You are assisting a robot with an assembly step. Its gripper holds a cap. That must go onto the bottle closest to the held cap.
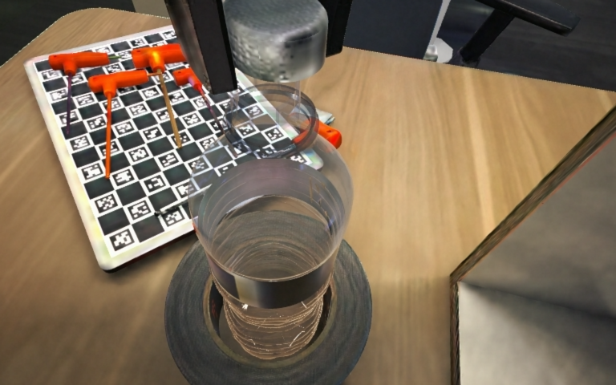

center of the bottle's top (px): (265, 86)
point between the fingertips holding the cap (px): (265, 57)
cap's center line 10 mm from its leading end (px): (277, 14)
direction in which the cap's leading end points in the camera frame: [-0.09, 0.57, 0.81]
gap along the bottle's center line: 10.2 mm
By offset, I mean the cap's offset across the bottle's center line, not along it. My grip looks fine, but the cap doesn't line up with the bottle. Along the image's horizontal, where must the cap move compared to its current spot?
To the left of it.
